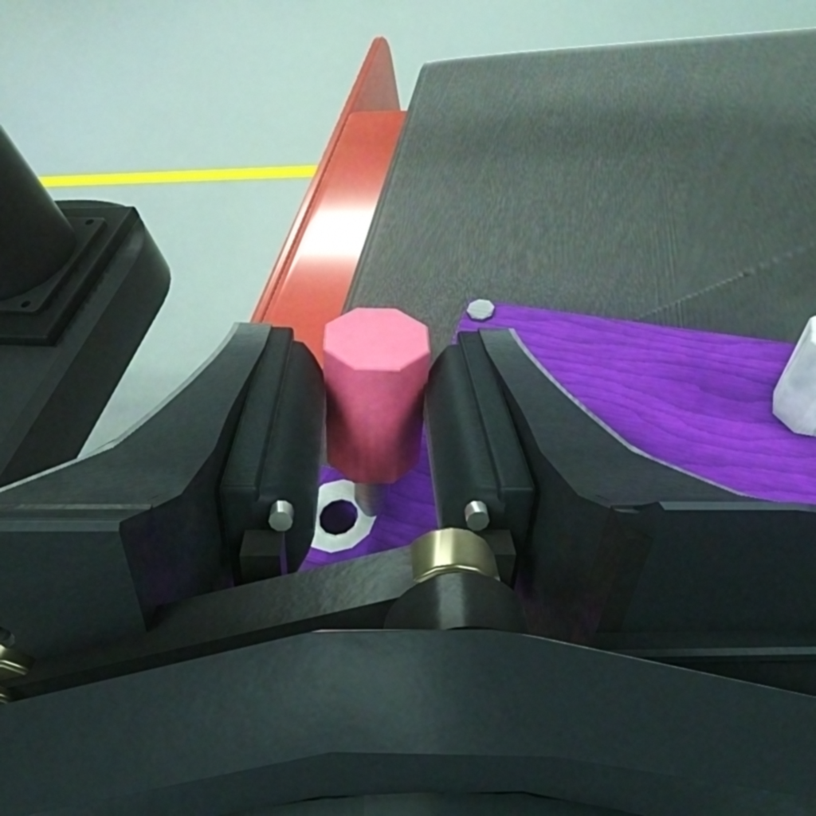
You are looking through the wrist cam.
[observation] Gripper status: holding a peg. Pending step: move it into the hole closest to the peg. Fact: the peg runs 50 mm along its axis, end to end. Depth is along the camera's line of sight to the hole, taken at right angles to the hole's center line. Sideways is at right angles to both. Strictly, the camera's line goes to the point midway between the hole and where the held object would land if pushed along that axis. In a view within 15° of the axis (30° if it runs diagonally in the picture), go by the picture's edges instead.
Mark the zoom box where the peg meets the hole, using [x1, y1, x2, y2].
[290, 400, 510, 620]
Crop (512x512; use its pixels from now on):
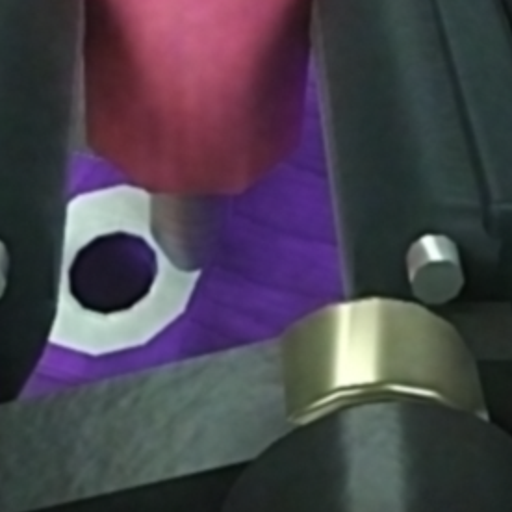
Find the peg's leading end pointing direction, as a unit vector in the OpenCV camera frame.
[-0.06, 0.74, 0.67]
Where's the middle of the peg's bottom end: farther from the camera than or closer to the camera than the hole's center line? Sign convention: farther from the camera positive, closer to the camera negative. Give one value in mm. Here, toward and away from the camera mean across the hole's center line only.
-5.8
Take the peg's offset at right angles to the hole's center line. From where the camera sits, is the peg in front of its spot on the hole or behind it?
in front
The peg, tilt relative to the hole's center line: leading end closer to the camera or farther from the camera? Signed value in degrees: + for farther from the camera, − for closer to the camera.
-5
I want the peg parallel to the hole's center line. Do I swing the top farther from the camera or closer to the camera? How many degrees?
5° closer
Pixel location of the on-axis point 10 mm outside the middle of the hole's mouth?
x=85, y=220
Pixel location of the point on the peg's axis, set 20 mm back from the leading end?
x=193, y=118
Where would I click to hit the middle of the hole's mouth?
x=110, y=266
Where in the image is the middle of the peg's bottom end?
x=188, y=257
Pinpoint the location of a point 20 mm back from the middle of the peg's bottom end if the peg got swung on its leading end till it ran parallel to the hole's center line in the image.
x=144, y=153
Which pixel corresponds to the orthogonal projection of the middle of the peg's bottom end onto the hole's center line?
x=99, y=246
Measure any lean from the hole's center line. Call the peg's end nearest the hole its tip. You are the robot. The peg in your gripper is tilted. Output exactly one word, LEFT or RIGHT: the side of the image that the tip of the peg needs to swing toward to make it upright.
RIGHT
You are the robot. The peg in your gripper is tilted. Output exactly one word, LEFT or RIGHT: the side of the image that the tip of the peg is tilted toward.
LEFT
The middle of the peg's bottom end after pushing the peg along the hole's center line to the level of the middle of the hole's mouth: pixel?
x=197, y=277
